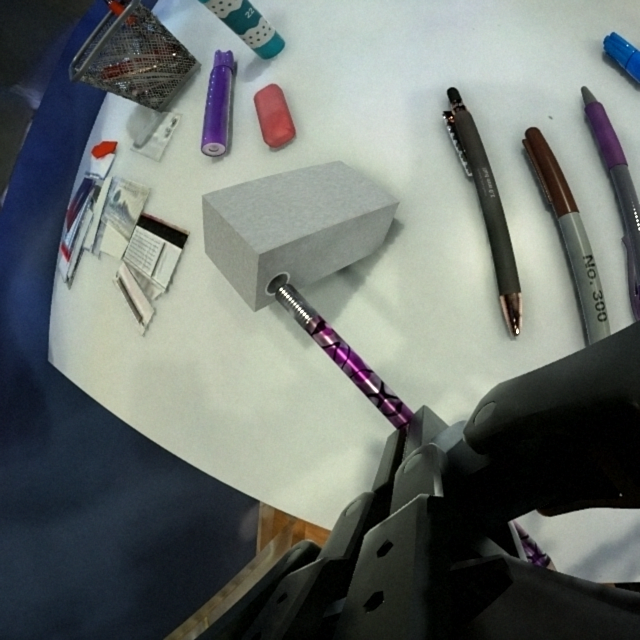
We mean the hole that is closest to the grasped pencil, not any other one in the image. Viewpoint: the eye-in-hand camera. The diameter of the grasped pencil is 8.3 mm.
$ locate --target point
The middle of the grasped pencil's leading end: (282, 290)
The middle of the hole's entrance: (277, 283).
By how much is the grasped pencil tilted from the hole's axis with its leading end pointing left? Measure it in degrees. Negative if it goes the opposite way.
0
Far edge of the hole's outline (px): (281, 288)
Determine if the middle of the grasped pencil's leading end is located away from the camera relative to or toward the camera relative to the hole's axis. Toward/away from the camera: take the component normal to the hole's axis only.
Away
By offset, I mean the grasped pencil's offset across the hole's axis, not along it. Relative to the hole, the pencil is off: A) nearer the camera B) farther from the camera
B
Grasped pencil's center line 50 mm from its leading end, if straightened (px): (372, 385)
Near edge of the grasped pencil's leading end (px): (278, 286)
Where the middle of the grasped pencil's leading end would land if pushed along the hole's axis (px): (280, 288)
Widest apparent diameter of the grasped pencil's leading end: 21 px
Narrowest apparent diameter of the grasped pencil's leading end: 10 px
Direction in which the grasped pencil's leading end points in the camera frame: [-0.64, -0.68, 0.35]
